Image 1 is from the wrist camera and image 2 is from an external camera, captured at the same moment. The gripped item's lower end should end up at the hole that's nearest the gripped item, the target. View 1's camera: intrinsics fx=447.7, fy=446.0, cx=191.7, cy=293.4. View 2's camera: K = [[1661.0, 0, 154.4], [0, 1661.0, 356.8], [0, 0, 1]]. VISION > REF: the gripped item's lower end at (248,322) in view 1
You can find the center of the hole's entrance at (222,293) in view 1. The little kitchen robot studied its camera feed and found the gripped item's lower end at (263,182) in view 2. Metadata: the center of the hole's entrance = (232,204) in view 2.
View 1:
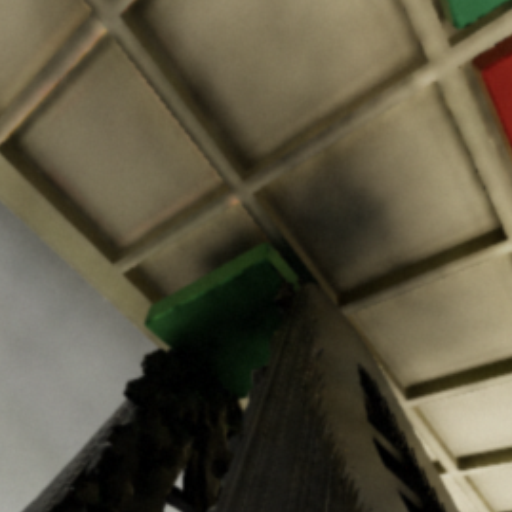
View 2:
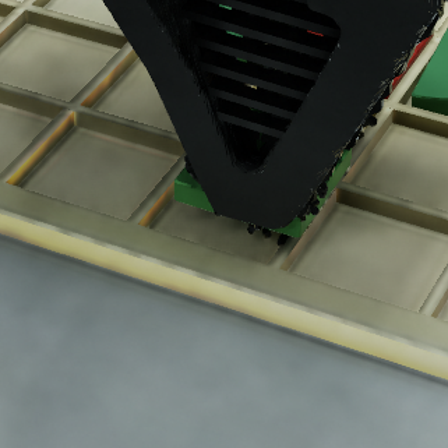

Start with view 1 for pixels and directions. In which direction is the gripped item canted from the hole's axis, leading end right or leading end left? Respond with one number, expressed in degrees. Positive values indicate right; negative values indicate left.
-1.4
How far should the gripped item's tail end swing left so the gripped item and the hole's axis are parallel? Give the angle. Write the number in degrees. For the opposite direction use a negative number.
1.4
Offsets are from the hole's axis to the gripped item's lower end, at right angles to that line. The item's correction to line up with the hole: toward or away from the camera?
Toward
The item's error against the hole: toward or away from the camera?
Away
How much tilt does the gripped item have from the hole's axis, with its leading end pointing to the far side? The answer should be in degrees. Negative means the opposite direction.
-0.9
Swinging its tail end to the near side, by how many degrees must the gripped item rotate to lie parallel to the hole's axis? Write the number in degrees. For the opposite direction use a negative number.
0.9
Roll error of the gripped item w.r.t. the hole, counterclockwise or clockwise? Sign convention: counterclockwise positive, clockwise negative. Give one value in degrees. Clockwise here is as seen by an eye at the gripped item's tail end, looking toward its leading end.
1.5
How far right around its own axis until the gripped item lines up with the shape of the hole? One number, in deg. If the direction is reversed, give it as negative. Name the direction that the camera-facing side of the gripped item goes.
1.5
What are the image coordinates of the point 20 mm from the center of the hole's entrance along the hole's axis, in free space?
(204,377)
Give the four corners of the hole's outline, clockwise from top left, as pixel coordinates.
(120,273), (239,200), (327,313), (209,360)
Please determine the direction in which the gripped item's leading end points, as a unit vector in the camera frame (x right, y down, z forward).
[0.16, -0.66, 0.73]
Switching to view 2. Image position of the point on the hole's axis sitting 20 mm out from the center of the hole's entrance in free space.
(233,118)
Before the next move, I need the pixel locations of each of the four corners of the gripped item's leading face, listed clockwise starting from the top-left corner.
(229,129), (351,163), (299,239), (172,200)
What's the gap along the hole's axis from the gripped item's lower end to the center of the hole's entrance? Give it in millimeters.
5 mm
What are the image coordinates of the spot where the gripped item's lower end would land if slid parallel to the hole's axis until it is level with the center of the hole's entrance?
(262,202)
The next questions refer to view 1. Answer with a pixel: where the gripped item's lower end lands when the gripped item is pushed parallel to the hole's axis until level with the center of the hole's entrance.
(250,304)
